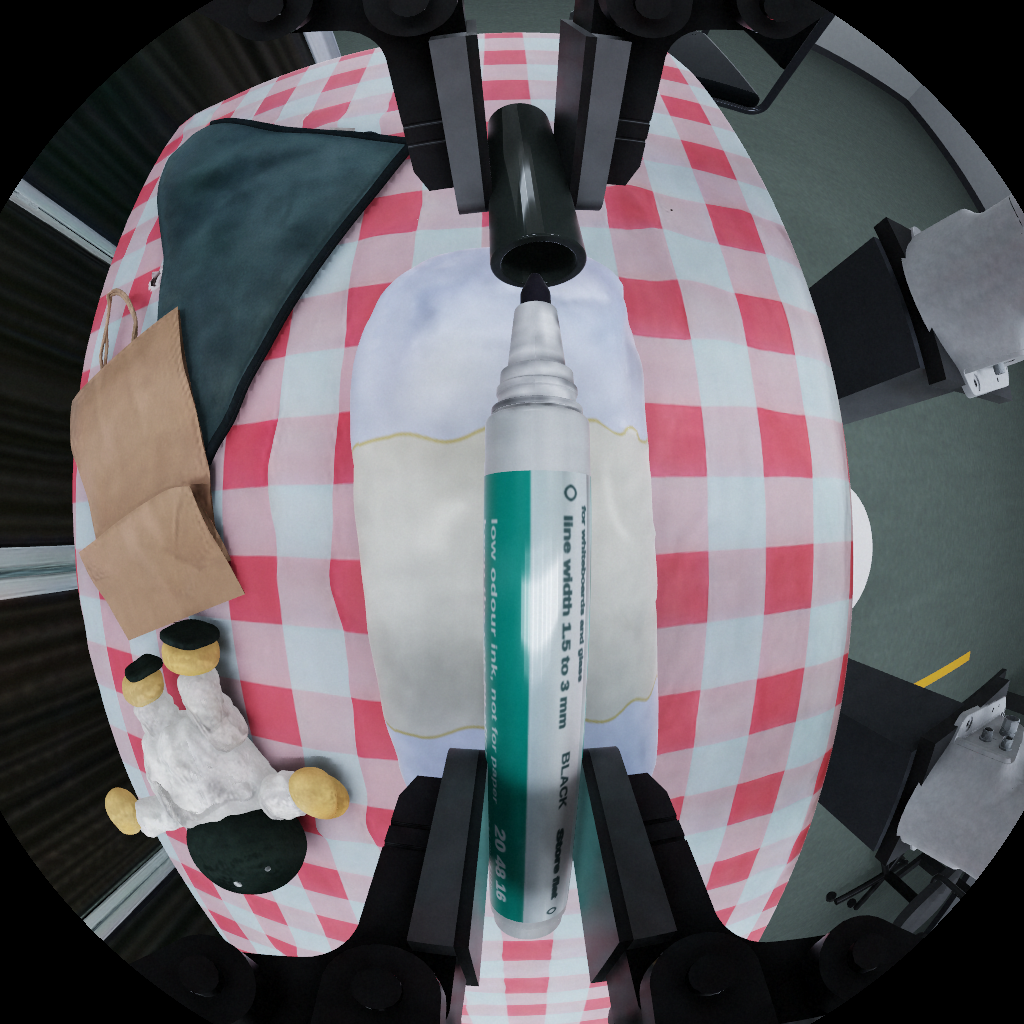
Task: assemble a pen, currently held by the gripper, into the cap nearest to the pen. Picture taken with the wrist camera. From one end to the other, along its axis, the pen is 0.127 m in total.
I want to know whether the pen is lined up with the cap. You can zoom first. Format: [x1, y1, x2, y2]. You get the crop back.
[430, 210, 630, 410]
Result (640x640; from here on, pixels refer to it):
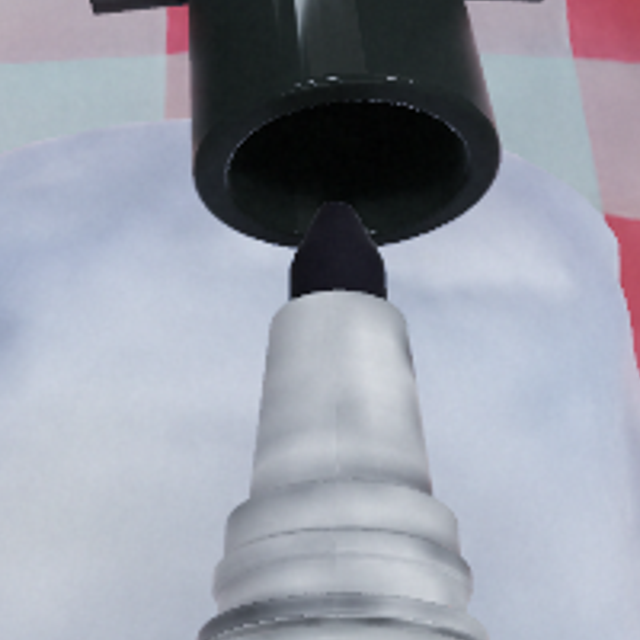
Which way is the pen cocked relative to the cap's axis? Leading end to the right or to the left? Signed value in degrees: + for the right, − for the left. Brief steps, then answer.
Leading end at (336, 208)
20 mm back along its center line: (342, 542)
If it were straight, that would be at (372, 544)
The difference has a component of 30.0 px to the left
At about 20.54 px/mm, that's 30.0 / 20.54 = 1.5 mm
Its tail end leans asin(1.5 / 20) = 4° that way, so its leading end points to the right
Answer: 4
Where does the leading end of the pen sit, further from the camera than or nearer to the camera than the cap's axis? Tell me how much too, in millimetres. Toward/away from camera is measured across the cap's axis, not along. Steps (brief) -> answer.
Leading end at (336, 208), cap at (348, 174)
Gap along the axis ≈ 1.0 mm
Pushed straight in, it lands at (334, 194)
Its miss has a component of 18.4 px further from the camera
Scale that way ≈ 10.21 px/mm
Offset = 18.4 / 10.21 = 1.8 mm
Answer: Further, 1.8 mm
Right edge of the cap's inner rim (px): (469, 164)
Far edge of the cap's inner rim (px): (355, 236)
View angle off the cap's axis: 55 degrees
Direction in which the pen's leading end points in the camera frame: [0.00, -1.00, 0.04]
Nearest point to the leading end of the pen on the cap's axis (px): (350, 189)
